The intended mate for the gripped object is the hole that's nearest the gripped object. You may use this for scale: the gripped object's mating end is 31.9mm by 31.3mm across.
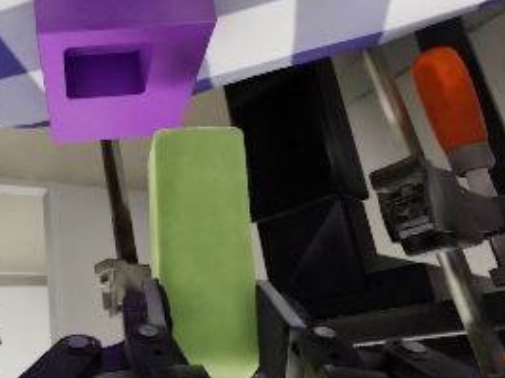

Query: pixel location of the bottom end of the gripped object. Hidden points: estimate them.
[191, 142]

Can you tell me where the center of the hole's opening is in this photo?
[107, 73]

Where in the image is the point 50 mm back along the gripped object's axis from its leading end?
[199, 270]

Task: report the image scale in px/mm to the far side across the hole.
1.5

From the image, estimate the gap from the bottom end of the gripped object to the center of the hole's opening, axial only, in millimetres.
34 mm

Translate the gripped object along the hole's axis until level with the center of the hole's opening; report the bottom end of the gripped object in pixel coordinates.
[178, 67]

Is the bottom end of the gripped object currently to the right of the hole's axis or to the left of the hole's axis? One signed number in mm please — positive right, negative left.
+29

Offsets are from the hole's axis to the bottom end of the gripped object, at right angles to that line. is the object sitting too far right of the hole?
yes

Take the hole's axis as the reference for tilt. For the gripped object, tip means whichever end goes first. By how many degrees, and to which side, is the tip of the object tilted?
6° to the right

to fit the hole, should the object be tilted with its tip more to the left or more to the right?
left

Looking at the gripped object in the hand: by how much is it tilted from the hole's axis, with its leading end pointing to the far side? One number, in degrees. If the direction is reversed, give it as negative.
-4

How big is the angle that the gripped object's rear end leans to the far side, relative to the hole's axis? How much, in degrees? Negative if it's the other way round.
+4

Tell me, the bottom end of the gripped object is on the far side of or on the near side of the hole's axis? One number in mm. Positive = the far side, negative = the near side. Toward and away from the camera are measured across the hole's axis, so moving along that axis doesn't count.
+6

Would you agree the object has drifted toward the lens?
No

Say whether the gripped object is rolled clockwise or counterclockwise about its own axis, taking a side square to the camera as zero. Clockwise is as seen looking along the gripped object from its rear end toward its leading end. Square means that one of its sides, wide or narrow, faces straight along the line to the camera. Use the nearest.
clockwise

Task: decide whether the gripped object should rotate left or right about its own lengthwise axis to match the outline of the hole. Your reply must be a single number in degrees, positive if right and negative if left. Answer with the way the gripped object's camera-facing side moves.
+3
